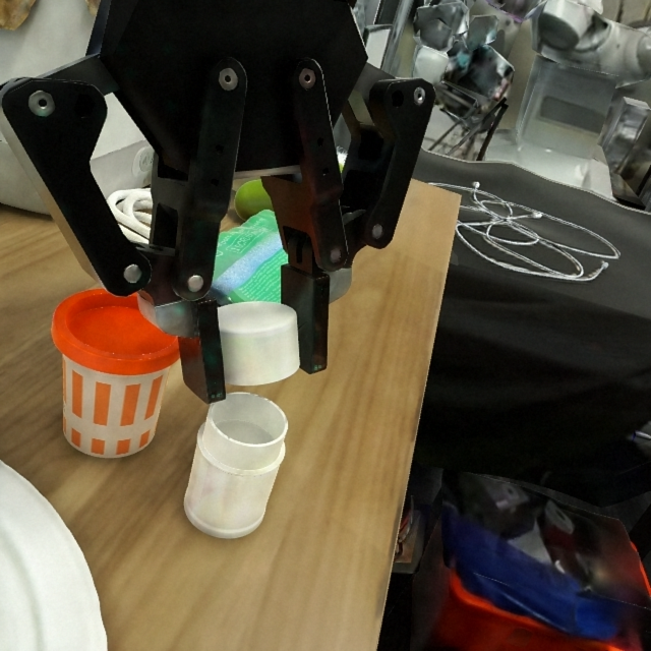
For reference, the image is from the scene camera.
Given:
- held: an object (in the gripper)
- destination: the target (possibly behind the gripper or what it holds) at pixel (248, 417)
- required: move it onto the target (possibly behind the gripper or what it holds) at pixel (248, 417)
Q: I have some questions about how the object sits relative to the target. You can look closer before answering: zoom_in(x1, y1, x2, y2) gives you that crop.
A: zoom_in(170, 270, 360, 460)
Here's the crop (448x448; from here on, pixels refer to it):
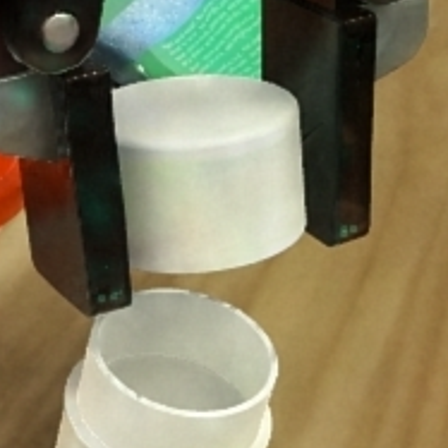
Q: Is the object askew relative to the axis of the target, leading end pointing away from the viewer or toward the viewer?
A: Toward
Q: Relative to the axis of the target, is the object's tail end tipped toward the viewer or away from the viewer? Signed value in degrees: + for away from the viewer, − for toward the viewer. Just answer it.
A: 11
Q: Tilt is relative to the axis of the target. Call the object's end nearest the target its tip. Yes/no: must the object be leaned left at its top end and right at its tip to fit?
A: no
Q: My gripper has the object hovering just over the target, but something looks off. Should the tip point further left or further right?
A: Further left.
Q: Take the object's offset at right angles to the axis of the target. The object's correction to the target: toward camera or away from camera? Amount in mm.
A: Toward camera, 4.9 mm.
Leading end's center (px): (198, 228)
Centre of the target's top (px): (185, 348)
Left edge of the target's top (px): (91, 325)
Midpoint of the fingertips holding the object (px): (204, 261)
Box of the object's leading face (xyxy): [89, 189, 304, 274]
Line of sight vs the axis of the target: 51°
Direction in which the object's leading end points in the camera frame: [0.03, 0.94, 0.33]
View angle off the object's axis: 67°
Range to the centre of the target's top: 23.0 cm
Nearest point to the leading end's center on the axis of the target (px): (210, 251)
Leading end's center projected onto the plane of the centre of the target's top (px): (173, 325)
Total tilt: 20°
